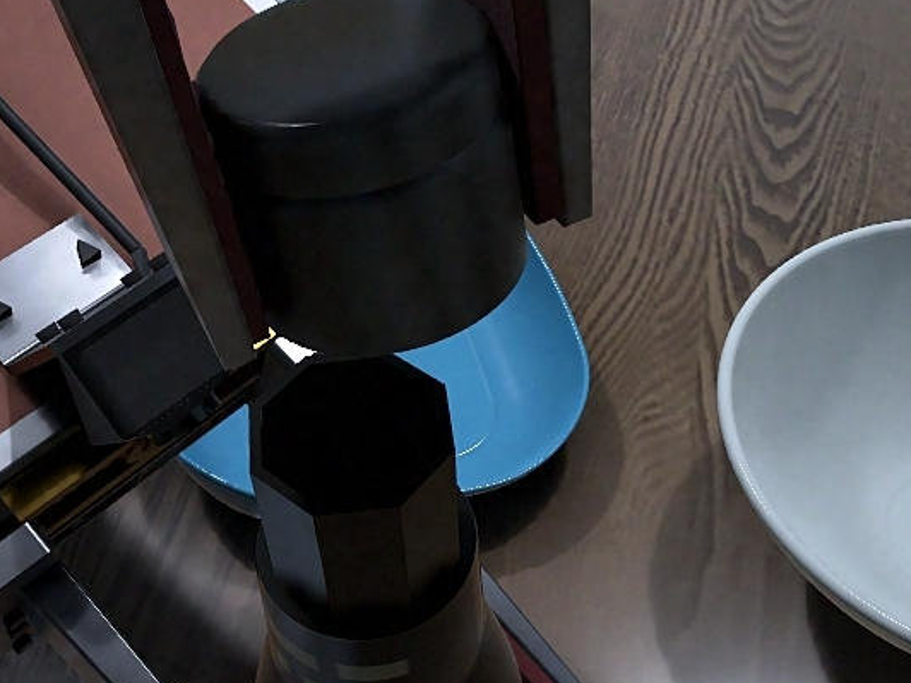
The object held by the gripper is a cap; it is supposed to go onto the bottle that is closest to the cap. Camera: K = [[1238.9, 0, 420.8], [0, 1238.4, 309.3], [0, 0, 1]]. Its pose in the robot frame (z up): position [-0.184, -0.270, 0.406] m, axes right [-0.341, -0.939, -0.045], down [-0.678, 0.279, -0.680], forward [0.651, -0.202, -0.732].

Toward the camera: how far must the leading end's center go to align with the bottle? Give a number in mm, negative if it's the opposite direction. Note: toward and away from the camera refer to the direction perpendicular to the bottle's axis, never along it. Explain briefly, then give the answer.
Leading end at [388, 261], bottle at [350, 427]
Gap along the axis ≈ 19.5 mm
Pushed straight on, it lands at [398, 373]
Its miss has a component of 48.0 px away from the camera
Scale that way ≈ 6.44 px/mm
Offset = 48.0 / 6.44 = 7.5 mm
=> 7.5
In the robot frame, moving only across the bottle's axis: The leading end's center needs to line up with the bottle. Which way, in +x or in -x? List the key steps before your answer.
Move right ≈ -6.6 mm, along [-0.23, -0.97, 0.00]
Move away from the camera ≈ -7.4 mm, along [0.97, -0.23, 0.00]
x: -6.6 × -0.23 + -7.4 × 0.97 = -5.7 mm
=> -x
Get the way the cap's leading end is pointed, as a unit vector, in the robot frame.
[-0.16, -0.07, -0.98]
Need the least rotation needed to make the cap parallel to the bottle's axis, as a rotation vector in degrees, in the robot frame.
[4, -9, 0]
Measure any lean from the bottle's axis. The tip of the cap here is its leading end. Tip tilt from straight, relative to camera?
8° toward the camera.
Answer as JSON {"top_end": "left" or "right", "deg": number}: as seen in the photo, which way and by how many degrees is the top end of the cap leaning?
{"top_end": "left", "deg": 6}
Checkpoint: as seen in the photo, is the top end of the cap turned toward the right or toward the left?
left
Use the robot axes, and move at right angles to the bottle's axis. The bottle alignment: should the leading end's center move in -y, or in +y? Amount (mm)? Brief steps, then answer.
Move right ≈ -6.6 mm, along [-0.23, -0.97, 0.00]
Move away from the camera ≈ -7.4 mm, along [0.97, -0.23, 0.00]
y: -6.6 × -0.97 + -7.4 × -0.23 = 8.1 mm
=> +y, 8.1 mm
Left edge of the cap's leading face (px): [252, 289]
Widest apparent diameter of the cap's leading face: 279 px
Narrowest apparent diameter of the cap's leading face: 167 px
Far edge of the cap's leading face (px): [379, 185]
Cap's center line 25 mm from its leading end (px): [342, 63]
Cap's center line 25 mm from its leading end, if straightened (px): [372, 78]
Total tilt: 10 deg
